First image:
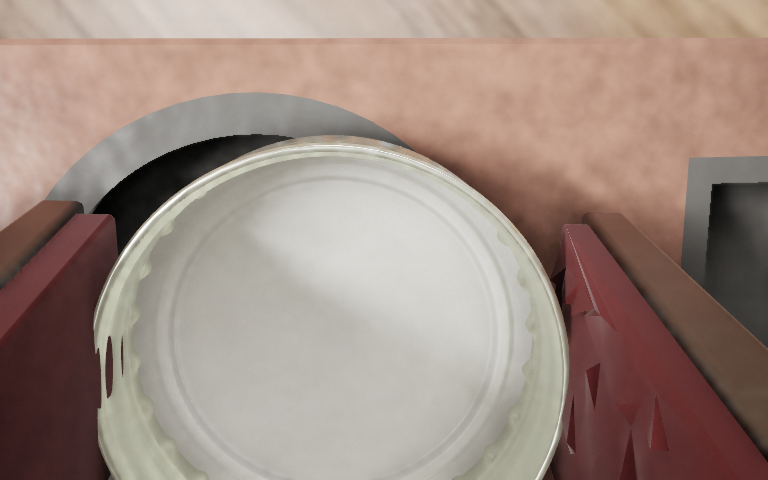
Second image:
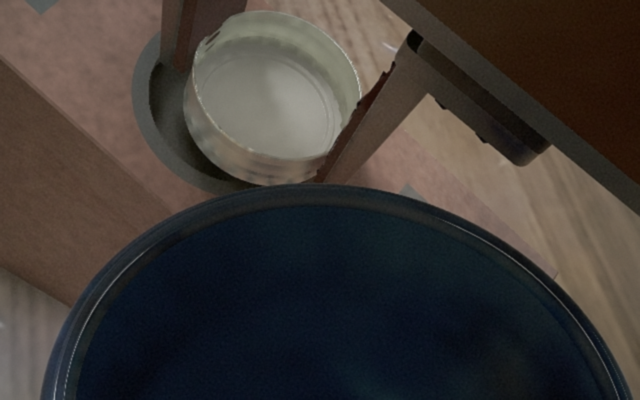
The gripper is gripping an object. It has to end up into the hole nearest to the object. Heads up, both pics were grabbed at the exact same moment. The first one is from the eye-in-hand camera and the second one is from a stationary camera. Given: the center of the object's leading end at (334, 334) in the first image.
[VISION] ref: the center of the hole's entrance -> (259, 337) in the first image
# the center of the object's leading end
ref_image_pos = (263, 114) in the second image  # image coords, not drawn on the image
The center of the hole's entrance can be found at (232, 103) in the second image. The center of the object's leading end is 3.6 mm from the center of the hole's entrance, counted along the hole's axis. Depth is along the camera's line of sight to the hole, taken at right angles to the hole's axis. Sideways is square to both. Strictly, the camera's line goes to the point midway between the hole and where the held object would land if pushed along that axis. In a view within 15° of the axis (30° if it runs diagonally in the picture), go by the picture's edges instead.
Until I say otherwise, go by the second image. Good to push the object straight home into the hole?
Not yet. Swing the object's back end 6° to the right and 2° toward the viewer, pivoting on its leading end. Move the object 7 mm to the left. Then guide it straight in.
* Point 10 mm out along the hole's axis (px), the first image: (260, 374)
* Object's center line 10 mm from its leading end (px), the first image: (331, 370)
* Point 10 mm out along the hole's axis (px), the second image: (246, 83)
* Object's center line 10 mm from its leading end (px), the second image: (275, 91)
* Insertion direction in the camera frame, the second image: [-0.38, 0.34, 0.86]
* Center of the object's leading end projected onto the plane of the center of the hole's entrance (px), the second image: (258, 120)
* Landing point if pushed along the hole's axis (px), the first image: (331, 322)
